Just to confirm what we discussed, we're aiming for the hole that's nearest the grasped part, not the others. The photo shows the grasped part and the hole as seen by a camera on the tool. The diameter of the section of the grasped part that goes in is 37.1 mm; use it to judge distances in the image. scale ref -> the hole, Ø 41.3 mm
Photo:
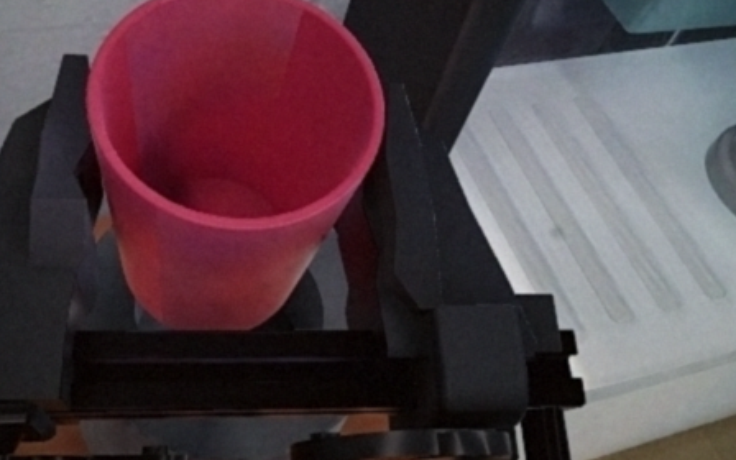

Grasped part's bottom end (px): (211, 253)
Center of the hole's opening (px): (230, 306)
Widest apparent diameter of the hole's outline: 190 px
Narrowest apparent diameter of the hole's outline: 169 px
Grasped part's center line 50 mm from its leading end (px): (235, 111)
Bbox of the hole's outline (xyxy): [134, 226, 323, 397]
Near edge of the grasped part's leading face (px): (190, 337)
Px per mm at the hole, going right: 4.6
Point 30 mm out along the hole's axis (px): (251, 230)
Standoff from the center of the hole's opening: 25 mm
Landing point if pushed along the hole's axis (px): (198, 314)
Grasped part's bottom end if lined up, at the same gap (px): (247, 244)
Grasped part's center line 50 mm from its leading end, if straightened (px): (248, 75)
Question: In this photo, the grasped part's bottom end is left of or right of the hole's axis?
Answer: Left
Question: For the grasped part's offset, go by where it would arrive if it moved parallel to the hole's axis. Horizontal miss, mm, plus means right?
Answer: -6 mm
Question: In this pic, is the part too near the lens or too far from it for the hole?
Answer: Too near
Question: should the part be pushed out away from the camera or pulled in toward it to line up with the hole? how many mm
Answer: pushed out away from the camera, 4 mm
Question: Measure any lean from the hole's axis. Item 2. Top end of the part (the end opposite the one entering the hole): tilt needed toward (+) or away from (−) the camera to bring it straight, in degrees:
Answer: -8°
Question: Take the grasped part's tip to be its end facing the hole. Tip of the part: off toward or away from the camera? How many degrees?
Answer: Away, 8°
